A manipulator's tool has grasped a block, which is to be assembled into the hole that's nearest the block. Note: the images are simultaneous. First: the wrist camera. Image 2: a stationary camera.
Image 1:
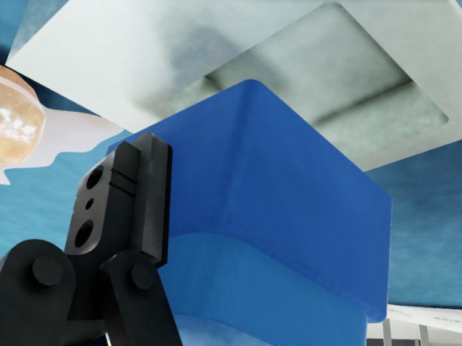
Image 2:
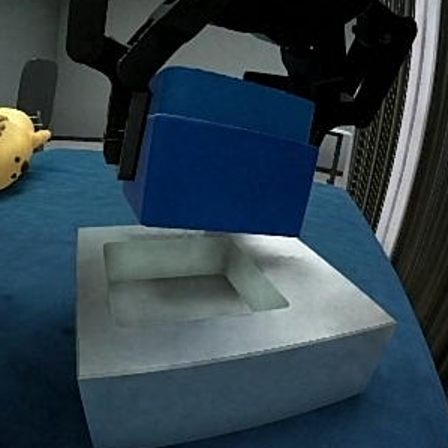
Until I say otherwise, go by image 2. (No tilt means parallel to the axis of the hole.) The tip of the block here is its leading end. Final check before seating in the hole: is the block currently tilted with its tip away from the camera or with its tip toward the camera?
It is tilted with its tip 7° toward the camera.
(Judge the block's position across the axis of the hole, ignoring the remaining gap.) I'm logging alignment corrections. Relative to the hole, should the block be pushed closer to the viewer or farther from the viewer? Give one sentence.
It should be pushed closer to the viewer.
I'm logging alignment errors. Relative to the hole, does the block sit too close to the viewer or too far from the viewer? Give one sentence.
It sits too far from the viewer.
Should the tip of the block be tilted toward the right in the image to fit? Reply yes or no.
yes
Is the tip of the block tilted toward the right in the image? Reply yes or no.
no
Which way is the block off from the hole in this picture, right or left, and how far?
Right, 5 mm
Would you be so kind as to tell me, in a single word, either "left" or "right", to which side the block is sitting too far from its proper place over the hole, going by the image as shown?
right
